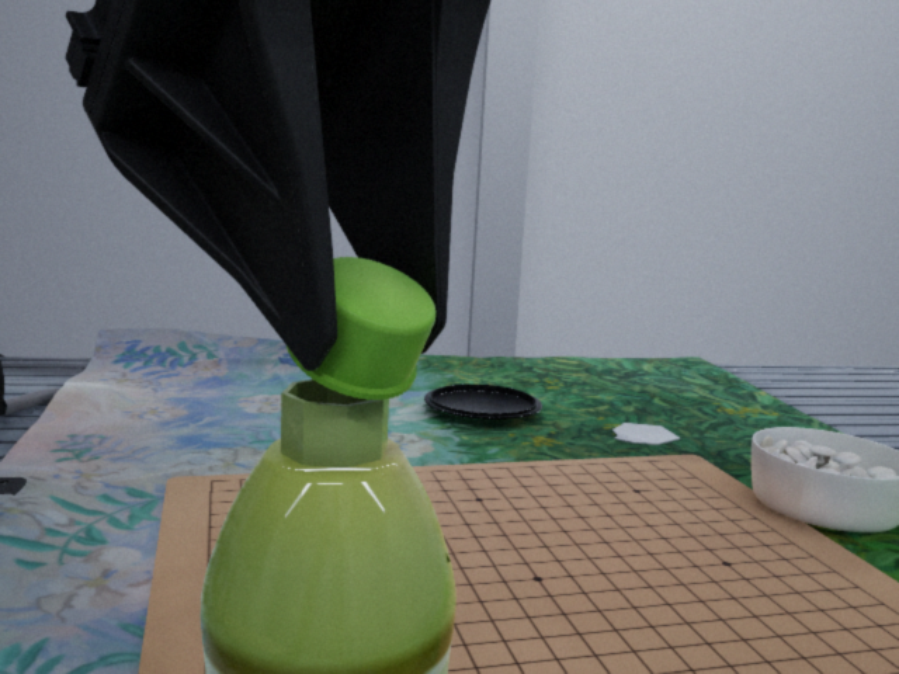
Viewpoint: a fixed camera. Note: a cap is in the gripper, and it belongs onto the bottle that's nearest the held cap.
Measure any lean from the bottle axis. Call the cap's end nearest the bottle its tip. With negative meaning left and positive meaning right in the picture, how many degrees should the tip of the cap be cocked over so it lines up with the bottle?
16.6°

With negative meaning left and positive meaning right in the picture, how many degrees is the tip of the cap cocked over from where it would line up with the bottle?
-16.6°

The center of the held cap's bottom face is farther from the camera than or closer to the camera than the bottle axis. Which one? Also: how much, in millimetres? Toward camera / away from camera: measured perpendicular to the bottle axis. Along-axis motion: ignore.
3.0 mm closer

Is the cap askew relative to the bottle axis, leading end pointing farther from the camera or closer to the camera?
farther
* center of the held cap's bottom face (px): (351, 355)
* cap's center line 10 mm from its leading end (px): (364, 322)
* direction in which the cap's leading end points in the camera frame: [-0.37, 0.79, 0.49]
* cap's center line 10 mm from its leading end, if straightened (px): (352, 314)
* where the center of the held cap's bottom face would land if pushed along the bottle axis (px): (350, 394)
